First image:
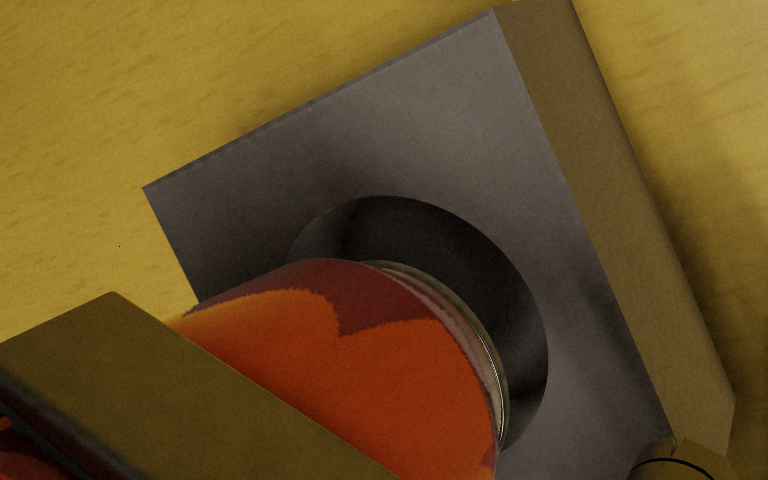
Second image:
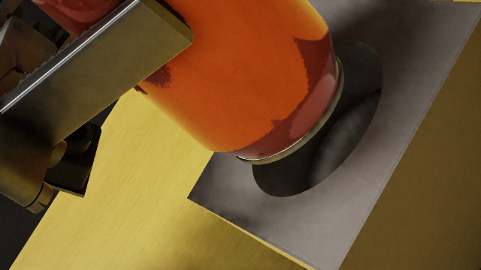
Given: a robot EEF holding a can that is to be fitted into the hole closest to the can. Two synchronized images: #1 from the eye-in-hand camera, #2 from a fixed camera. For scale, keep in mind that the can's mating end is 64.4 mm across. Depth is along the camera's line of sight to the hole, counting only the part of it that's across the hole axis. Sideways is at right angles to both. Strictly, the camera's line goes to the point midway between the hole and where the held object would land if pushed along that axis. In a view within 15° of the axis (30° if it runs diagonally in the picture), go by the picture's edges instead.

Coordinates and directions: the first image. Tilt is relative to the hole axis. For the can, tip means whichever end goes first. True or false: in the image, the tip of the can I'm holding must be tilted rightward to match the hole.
False
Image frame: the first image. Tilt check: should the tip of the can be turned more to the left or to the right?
left
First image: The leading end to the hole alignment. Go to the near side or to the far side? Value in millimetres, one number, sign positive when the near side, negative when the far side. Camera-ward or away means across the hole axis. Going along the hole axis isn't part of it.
1
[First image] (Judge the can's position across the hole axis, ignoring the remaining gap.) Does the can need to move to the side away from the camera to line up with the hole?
No
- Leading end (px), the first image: (399, 377)
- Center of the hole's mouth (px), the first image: (402, 338)
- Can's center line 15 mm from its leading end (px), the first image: (358, 406)
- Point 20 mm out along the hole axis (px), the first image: (361, 379)
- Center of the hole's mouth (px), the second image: (313, 117)
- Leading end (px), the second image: (285, 105)
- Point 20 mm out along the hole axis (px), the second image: (275, 89)
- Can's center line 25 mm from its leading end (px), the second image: (244, 65)
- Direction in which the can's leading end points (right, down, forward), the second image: [0.62, 0.57, 0.54]
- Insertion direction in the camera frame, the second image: [0.73, 0.49, 0.47]
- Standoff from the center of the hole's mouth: 10 mm
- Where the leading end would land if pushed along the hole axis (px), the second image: (304, 119)
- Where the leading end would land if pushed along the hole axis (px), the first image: (418, 356)
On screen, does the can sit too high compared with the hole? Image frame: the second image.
No
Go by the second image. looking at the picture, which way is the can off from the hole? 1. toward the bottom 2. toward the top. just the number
1
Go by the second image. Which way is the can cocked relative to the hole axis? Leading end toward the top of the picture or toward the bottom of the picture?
Down
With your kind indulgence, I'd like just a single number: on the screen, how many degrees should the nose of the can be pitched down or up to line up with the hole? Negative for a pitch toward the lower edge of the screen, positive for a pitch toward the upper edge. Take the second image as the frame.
+7°
